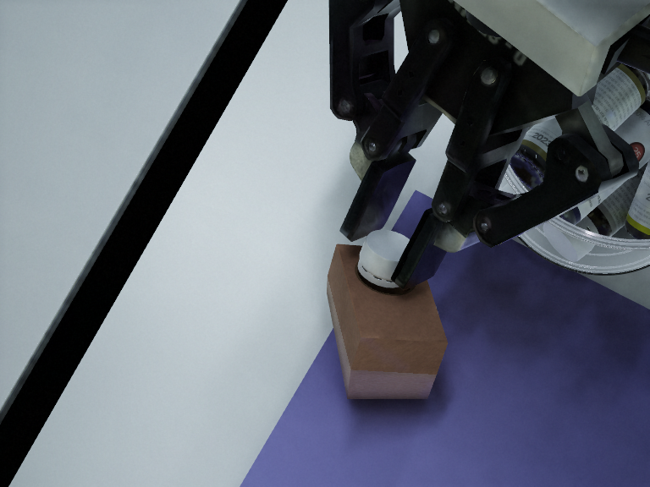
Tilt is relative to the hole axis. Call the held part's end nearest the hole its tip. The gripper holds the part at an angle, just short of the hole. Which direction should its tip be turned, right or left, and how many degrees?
Right, 2.0 degrees
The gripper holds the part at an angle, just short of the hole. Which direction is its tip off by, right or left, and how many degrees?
Left, 2.0 degrees
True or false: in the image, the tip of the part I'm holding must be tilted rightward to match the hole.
True
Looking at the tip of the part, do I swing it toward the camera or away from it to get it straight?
Away
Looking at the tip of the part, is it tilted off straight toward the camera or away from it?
Toward
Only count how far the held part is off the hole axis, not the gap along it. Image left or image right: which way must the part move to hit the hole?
Image right
